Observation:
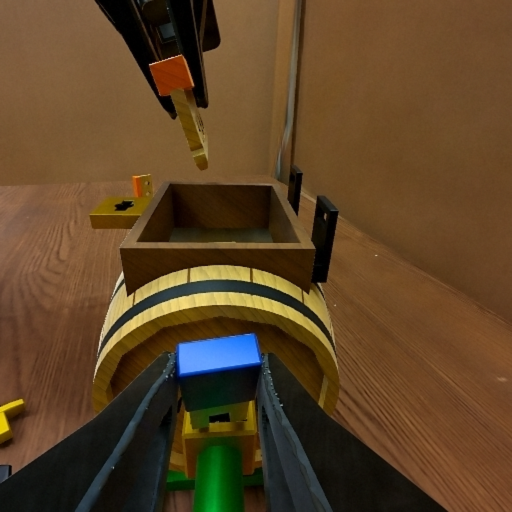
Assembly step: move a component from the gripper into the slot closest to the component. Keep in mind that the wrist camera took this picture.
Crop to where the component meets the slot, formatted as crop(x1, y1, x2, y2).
crop(120, 260, 330, 470)
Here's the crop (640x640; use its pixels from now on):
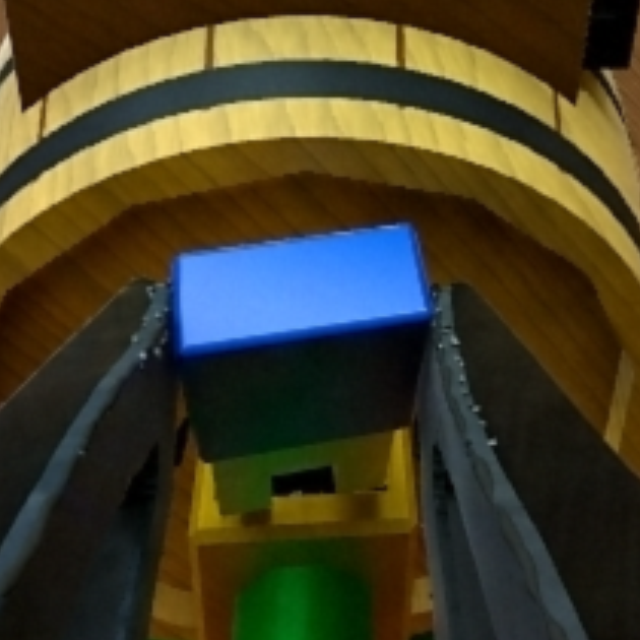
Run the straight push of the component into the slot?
Not yet. Swing the component's tail end 17 degrees to the far side, pivoting on its leading end. Twist it 7 degrees clockwise, as seen from its tail end. Shift the component 4.5 mm to the far side. Then slide it straight in.
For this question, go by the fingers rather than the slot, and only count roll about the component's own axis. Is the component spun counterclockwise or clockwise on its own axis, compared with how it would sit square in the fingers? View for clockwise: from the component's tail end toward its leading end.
counterclockwise
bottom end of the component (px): (302, 492)
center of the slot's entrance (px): (304, 473)
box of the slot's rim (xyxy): [218, 450, 389, 497]
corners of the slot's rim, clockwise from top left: (222, 458), (386, 450), (389, 488), (218, 497)
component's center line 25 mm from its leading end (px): (302, 407)
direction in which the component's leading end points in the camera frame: [-0.08, 0.72, 0.69]
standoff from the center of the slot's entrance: 2.4 mm
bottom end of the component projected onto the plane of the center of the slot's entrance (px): (303, 505)
